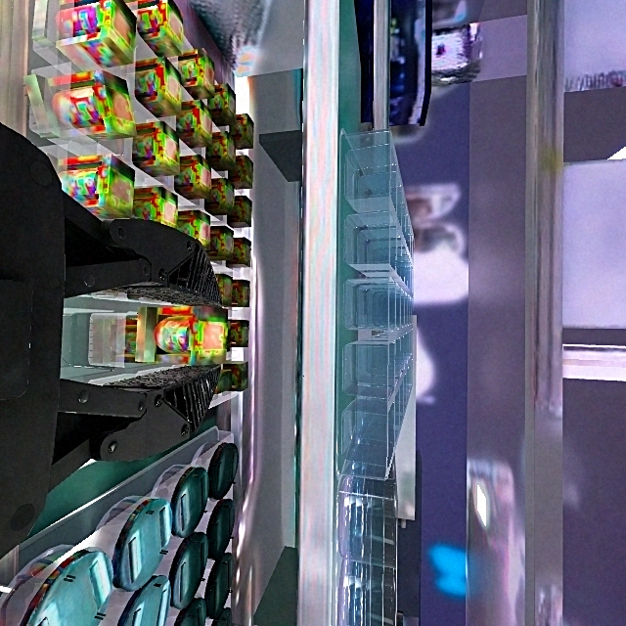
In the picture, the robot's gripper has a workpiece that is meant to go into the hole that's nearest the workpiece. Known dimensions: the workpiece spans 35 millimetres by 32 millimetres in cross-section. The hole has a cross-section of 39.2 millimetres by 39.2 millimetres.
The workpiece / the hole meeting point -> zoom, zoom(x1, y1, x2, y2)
zoom(0, 240, 250, 490)
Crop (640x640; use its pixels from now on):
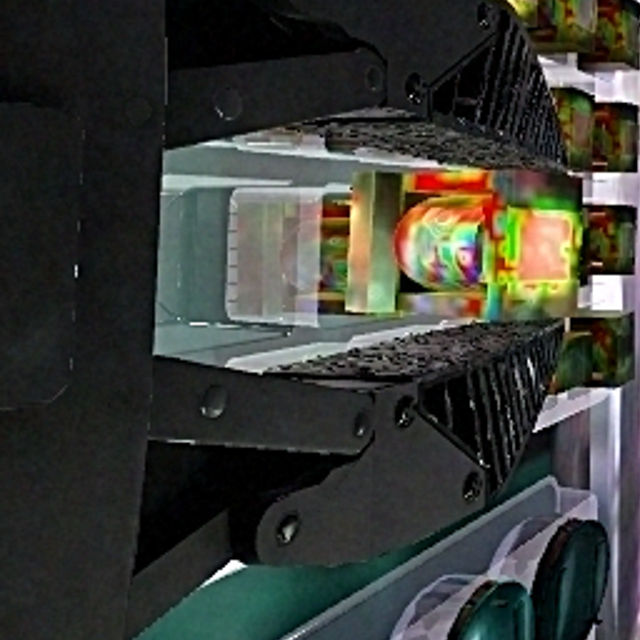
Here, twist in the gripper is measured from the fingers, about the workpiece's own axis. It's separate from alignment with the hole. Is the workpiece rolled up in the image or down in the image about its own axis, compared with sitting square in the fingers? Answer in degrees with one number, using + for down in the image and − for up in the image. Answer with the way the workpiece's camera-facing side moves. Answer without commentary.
-1
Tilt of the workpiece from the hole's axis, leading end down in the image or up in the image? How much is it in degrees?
0°
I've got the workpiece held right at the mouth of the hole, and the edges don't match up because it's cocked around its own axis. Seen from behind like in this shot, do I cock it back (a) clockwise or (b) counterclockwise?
b
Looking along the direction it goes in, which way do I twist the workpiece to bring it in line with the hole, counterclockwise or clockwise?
Twist it 2° counterclockwise.
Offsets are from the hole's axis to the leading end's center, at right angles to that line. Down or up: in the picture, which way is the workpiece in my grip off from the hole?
up
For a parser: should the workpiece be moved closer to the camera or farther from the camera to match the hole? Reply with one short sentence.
It should be moved closer to the camera.
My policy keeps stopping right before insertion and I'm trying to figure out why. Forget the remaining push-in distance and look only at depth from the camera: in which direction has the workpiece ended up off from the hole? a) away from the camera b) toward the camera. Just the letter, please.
a
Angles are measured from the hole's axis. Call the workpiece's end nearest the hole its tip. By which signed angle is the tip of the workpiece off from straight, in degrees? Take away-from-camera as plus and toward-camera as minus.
+21°
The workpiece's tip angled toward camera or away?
away
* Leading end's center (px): (406, 241)
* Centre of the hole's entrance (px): (231, 261)
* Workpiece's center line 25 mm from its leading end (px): (469, 243)
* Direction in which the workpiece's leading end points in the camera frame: [-0.84, 0.02, 0.55]
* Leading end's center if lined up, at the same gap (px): (360, 266)
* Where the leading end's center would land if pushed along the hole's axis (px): (285, 238)
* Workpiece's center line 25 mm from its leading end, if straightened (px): (496, 244)
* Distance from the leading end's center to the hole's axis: 17 mm
